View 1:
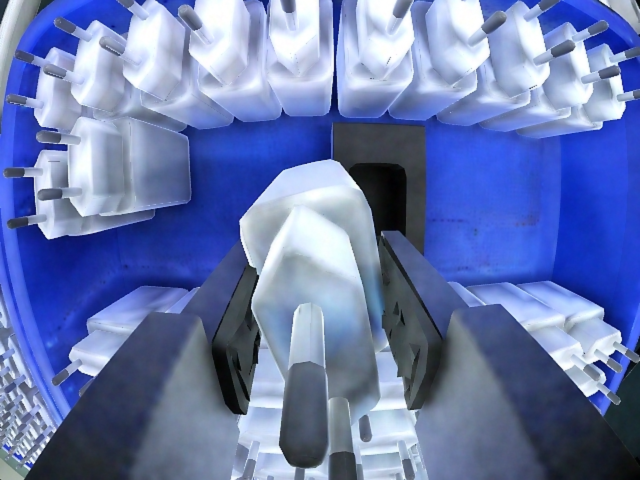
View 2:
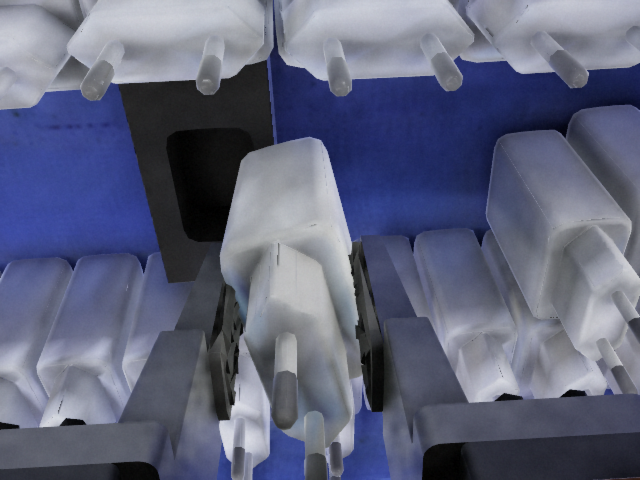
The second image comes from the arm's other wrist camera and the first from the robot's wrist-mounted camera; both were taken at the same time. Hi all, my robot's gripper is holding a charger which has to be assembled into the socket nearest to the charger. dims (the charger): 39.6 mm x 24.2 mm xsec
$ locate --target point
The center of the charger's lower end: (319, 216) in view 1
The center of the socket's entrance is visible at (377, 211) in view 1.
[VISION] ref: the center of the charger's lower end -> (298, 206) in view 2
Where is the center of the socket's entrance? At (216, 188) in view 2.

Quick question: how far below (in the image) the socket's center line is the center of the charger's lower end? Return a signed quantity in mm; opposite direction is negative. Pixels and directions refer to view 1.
1
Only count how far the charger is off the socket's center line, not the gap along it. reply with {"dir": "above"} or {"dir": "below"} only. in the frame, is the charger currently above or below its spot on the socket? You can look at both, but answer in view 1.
{"dir": "below"}
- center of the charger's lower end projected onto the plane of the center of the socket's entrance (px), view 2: (296, 182)
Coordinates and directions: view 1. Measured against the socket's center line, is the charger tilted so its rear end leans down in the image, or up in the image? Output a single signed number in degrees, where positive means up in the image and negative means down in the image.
-10
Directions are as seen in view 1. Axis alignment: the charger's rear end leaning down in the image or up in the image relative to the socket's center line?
down
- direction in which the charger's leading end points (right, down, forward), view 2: [-0.04, -0.47, 0.88]
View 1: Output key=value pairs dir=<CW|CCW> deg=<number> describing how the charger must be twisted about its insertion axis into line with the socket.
dir=CW deg=12
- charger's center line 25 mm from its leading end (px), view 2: (298, 248)
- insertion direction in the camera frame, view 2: [-0.07, -0.62, 0.78]
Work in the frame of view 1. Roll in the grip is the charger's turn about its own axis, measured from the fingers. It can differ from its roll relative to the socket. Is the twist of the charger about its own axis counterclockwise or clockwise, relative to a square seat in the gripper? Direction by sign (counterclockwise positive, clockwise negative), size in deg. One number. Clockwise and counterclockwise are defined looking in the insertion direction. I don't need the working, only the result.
12
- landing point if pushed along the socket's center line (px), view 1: (319, 212)
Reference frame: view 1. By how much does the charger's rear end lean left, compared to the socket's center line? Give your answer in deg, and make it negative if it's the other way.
-1
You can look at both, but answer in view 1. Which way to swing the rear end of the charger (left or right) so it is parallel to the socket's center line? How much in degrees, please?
1 deg left
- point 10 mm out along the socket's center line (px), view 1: (382, 213)
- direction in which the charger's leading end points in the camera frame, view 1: [-0.01, -0.36, 0.93]
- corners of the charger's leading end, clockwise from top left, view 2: (235, 153), (322, 131), (355, 255), (277, 274)
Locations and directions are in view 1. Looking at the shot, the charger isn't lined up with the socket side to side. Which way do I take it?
Right
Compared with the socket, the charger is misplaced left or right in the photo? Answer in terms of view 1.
Left
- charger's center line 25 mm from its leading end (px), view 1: (320, 240)
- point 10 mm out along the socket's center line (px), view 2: (214, 207)
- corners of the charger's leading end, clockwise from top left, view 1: (273, 171), (340, 155), (360, 256), (300, 269)
